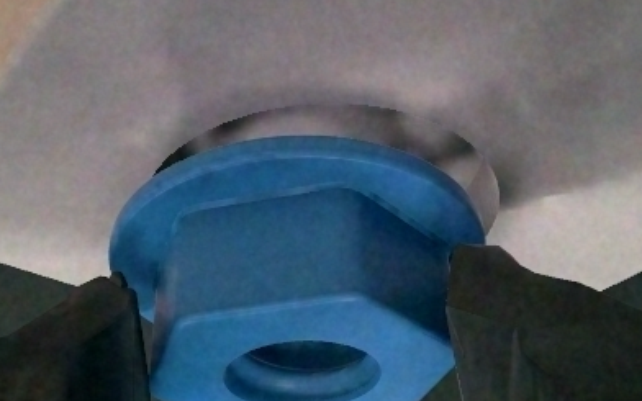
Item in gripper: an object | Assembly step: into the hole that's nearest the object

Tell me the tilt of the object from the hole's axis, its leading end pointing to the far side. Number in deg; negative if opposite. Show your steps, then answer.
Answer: If it were straight, the object would be seen about 58° from end-on
It's seen about 57° from end-on
Its tail end leans 58 - 57 = 1° to the near side, so its leading end points to the far side
Answer: 1
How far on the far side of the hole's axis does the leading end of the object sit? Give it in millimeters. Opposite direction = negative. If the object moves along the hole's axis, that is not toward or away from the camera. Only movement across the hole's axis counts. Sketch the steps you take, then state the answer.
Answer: Leading end at (297, 251), hole at (320, 221)
Gap along the axis ≈ 5.2 mm
Pushed straight in, it lands at (296, 205)
Its miss has a component of 17.3 px to the near side
Scale that way ≈ 5.72 px/mm
Offset = 17.3 / 5.72 = 3.0 mm
Answer: -3.0
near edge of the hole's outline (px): (317, 103)
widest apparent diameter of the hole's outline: 358 px
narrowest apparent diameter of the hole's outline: 201 px
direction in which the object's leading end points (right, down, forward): [-0.03, -0.77, 0.64]
